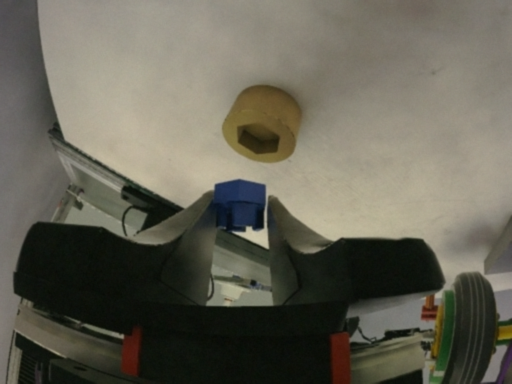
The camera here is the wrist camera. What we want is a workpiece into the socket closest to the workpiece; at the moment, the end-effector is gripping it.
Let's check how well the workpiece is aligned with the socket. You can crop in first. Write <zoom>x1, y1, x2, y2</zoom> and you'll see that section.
<zoom>170, 70, 340, 240</zoom>
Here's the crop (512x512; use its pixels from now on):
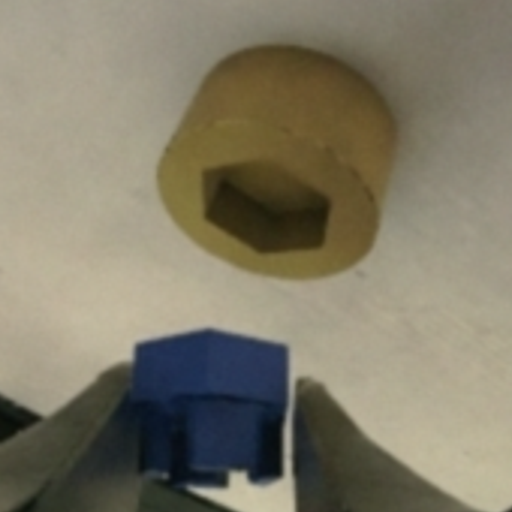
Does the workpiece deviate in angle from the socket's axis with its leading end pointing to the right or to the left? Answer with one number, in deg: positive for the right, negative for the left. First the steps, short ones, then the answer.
Leading end at (213, 357)
20 mm back along its center line: (210, 457)
If it were straight, that would be at (180, 448)
The difference has a component of 31.3 px to the right
At about 5.34 px/mm, that's 31.3 / 5.34 = 5.9 mm
Its back end leans asin(5.9 / 20) = 17° that way, so its leading end points to the left
Answer: -17
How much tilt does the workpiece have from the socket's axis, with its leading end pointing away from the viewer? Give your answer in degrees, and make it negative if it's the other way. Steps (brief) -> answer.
If it were straight, the workpiece would be seen about 63° from end-on
It's seen about 71° from end-on
Its back end leans 71 - 63 = 8° away from the viewer, so its leading end points toward the viewer
Answer: -8
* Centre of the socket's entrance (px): (264, 209)
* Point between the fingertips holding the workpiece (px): (214, 362)
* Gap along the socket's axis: 41.6 mm
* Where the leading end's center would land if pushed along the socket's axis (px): (269, 204)
